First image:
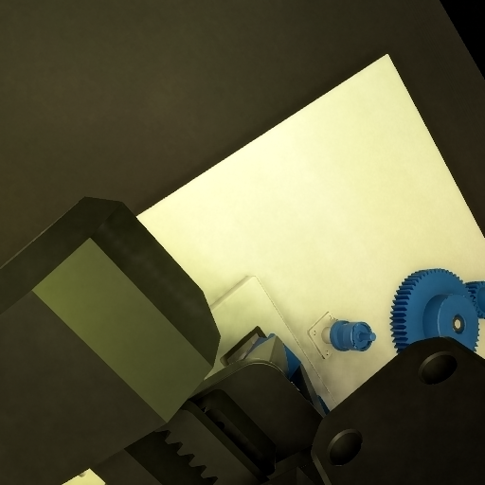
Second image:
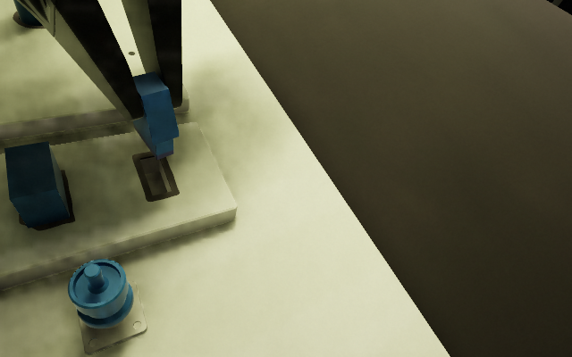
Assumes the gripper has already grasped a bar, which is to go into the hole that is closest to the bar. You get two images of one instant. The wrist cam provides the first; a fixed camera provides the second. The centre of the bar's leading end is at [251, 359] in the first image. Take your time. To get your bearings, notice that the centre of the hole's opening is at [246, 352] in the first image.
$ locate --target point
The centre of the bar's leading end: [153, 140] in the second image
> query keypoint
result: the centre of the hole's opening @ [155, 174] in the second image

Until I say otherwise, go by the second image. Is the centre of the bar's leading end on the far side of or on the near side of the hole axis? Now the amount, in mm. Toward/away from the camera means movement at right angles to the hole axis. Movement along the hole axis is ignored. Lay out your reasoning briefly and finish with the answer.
The second image: leading end at [153, 140], hole at [155, 174]
The first image: leading end at [251, 359], hole at [246, 352]
Let g be the gap along the axis, d the offset away from the second image's camera, and s the offset to the right in the second image
s ≈ 0.4 mm
In the second image it looks 12.6 mm out along the axis: 0.63 g + 0.78 d = 12.6
In the first image it looks 2.2 mm out along the axis: 0.51 g - 0.72 d - 0.47 s = 2.2
Solving: g = 12.8 mm, d = 5.8 mm
Answer: far side, 5.8 mm
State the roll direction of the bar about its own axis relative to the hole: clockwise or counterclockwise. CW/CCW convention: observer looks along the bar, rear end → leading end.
counterclockwise
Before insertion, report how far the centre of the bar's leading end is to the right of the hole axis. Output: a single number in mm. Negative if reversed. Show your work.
Leading end at [153, 140], hole at [155, 174]
Gap along the axis ≈ 13.0 mm
Pushed straight in, it lands at [155, 163]
Its miss has a component of 1.2 px right
Scale that way ≈ 2.69 px/mm
Offset = 1.2 / 2.69 = 0.4 mm
Answer: 0.4
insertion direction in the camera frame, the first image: [-0.50, 0.12, 0.86]
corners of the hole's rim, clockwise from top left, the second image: [139, 158], [158, 154], [172, 190], [152, 195]
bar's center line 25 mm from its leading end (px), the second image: [148, 85]
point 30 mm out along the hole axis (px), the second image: [150, 116]
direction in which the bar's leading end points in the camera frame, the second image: [-0.21, 0.62, 0.76]
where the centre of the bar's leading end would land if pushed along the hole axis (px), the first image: [235, 357]
